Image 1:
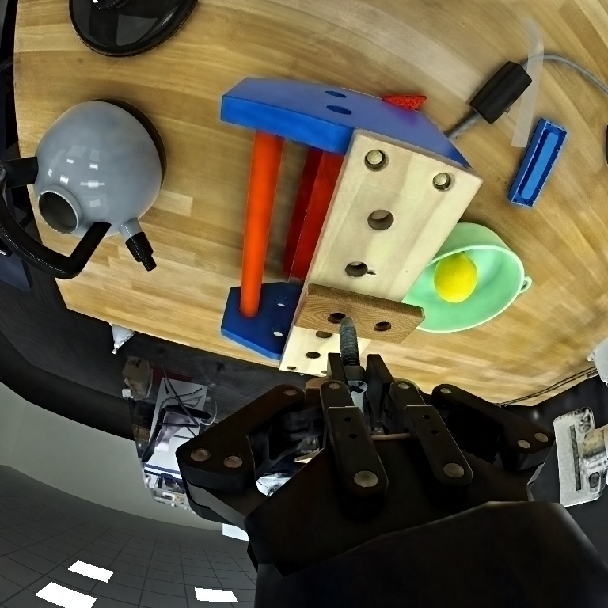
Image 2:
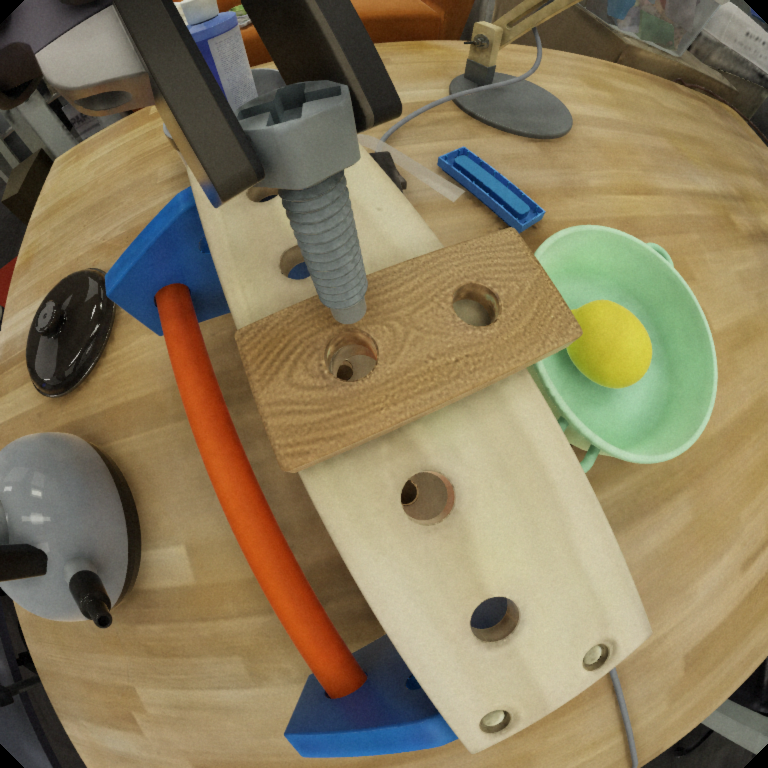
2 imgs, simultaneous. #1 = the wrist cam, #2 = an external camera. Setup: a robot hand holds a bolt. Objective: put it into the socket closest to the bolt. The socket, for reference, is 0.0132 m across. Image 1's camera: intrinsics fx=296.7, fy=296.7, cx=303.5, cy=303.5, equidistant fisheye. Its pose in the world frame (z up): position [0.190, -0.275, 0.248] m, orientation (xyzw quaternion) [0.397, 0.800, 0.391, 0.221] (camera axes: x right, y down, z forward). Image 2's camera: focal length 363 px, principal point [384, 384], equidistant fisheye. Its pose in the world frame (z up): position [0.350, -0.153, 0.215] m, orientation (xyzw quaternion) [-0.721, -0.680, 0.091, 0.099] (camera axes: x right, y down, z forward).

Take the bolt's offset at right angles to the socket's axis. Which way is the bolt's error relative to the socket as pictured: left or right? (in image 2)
Right
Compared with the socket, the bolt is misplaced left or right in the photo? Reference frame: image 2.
Right
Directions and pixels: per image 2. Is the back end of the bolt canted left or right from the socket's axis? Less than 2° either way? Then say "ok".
Left
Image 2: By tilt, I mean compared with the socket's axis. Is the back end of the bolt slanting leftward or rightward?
It slants leftward.
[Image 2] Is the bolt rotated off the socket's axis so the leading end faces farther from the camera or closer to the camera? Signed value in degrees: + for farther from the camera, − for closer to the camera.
-9
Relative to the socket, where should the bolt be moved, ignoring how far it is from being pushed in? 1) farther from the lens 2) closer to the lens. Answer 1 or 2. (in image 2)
2
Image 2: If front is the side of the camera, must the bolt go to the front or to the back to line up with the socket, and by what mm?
To the front, 9 mm.
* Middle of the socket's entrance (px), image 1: [337, 318]
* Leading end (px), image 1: [346, 320]
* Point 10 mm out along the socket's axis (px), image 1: [337, 330]
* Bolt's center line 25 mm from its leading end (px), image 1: [349, 350]
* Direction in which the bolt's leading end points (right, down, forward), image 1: [0.03, -0.69, 0.73]
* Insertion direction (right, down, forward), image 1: [0.04, -0.80, 0.60]
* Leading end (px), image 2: [349, 310]
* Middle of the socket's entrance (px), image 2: [350, 354]
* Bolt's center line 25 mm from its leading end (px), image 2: [326, 234]
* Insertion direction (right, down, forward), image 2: [0.00, 0.27, 0.96]
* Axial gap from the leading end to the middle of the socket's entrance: 6 mm
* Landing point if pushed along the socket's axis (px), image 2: [351, 322]
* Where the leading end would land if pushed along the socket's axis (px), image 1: [346, 313]
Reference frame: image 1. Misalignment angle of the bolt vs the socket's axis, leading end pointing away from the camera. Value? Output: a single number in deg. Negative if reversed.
10
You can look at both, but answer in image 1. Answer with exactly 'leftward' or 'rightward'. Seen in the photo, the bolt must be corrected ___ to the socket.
leftward
